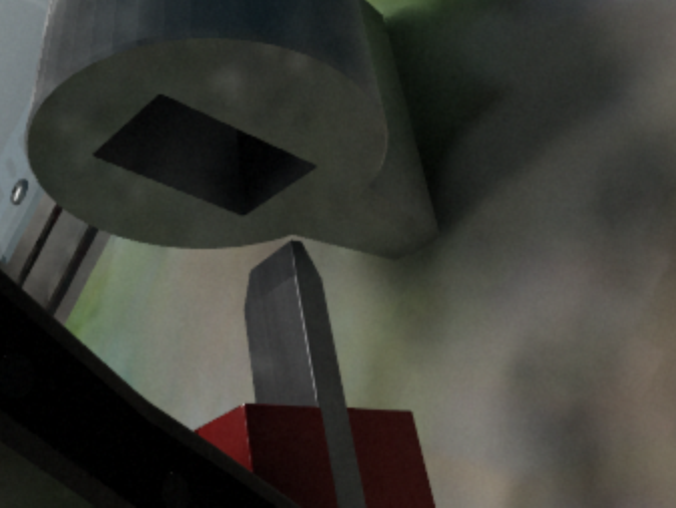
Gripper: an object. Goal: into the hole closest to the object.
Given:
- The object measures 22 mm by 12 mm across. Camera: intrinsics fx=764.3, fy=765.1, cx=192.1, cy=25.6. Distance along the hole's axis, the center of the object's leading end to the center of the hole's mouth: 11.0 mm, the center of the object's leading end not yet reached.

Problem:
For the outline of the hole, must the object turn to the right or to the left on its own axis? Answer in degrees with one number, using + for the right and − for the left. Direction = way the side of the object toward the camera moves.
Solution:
9
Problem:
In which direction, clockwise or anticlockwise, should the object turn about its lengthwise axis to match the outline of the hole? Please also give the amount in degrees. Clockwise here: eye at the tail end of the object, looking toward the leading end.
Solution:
9° clockwise
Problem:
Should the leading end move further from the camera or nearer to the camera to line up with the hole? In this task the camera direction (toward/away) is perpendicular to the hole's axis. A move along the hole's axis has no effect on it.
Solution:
Nearer
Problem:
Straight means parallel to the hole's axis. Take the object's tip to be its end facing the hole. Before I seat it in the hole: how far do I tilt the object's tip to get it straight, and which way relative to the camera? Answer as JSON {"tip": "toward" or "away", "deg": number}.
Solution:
{"tip": "away", "deg": 6}
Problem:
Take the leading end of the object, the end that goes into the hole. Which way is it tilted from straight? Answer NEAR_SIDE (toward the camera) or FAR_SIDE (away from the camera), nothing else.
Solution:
NEAR_SIDE
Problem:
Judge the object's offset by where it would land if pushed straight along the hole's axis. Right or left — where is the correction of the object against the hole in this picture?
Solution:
Left
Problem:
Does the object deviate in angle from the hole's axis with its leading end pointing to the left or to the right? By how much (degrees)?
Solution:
4° left
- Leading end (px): [275, 255]
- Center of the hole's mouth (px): [205, 160]
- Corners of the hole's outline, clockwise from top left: [91, 155], [159, 93], [318, 166], [243, 216]
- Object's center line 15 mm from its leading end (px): [295, 382]
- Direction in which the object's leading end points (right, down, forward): [-0.08, -0.77, 0.64]
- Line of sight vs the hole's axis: 55°
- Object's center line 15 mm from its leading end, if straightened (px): [286, 378]
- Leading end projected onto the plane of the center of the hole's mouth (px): [268, 181]
